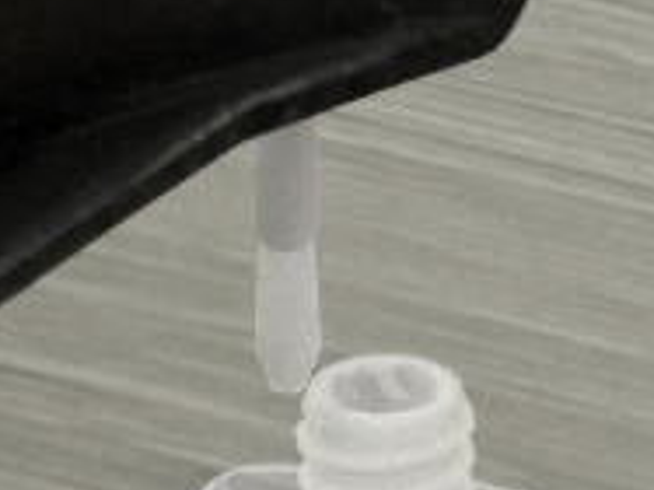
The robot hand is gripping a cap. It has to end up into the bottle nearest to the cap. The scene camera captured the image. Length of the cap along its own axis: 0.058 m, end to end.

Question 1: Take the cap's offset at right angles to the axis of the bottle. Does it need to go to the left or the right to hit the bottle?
right
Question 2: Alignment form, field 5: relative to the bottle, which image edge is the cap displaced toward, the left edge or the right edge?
Left edge
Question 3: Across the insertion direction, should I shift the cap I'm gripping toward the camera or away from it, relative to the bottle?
I should shift it away from the camera.
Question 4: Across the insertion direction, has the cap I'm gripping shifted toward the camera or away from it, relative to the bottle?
It has shifted toward the camera.
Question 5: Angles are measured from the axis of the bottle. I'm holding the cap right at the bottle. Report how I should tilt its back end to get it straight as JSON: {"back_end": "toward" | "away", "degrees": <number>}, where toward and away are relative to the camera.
{"back_end": "away", "degrees": 4.6}
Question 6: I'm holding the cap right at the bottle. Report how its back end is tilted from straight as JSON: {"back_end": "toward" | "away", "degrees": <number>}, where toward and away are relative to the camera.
{"back_end": "toward", "degrees": 4.6}
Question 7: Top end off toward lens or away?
toward
